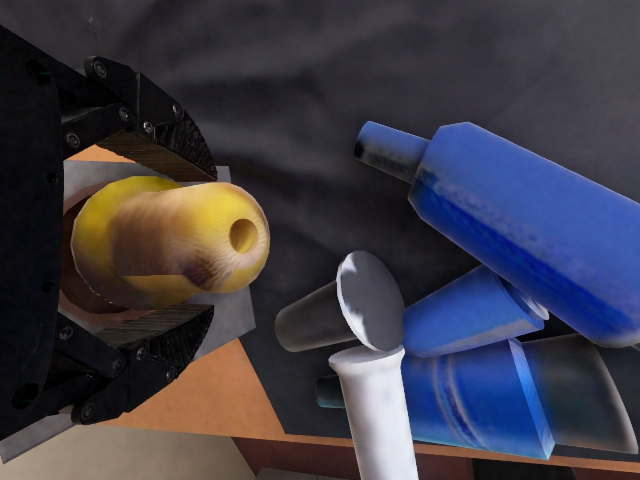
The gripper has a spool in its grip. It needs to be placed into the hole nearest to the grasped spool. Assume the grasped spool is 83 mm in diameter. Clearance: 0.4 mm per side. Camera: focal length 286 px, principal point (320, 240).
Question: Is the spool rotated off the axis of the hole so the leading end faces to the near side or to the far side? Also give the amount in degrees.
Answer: Far side, 1.0°

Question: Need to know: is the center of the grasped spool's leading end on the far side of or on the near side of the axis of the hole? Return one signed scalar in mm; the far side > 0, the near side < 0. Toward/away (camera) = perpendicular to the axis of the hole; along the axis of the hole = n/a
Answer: +6.4

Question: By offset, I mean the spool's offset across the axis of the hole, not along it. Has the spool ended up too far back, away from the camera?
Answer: Yes

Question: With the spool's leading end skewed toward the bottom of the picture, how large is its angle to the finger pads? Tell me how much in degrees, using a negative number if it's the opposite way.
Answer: +1.8

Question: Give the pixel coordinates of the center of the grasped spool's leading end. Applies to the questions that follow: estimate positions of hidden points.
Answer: (156, 242)

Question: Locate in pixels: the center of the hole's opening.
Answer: (138, 252)

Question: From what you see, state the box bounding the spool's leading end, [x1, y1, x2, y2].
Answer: [71, 177, 215, 309]

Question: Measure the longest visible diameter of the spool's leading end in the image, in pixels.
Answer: 144 px

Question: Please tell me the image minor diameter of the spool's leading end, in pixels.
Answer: 132 px

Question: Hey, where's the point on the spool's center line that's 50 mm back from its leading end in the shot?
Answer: (197, 239)

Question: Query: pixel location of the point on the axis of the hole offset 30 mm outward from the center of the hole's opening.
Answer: (159, 251)

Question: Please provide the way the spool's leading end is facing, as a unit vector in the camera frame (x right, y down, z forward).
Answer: [-0.79, 0.04, 0.61]

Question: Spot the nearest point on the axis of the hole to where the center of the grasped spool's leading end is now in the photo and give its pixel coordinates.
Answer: (145, 252)

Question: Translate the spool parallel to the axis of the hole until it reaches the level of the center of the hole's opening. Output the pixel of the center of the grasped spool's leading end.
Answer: (148, 243)

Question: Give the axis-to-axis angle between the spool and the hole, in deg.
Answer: 1.0°
